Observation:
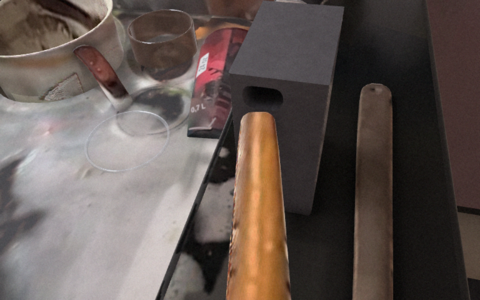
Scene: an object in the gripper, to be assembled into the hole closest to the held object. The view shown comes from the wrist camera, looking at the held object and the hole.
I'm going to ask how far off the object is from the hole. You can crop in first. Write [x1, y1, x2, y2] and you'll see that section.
[120, 70, 330, 280]
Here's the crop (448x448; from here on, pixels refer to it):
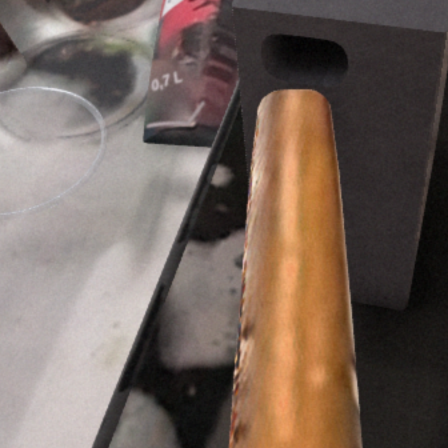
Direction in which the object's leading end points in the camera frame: [0.03, -0.77, 0.64]
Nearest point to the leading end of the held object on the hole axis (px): (283, 118)
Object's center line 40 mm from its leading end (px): (295, 346)
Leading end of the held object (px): (294, 106)
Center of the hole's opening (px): (304, 61)
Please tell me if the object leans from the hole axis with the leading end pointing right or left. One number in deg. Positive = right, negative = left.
-13.9
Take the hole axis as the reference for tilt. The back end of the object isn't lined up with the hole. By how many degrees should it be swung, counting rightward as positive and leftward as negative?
-13.9°
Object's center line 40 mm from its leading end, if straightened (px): (215, 330)
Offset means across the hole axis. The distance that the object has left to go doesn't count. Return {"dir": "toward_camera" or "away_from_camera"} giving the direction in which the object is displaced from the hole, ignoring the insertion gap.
{"dir": "toward_camera"}
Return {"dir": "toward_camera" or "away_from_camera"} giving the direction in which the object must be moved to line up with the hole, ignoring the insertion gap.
{"dir": "away_from_camera"}
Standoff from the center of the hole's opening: 0.0141 m
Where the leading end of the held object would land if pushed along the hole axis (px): (314, 48)
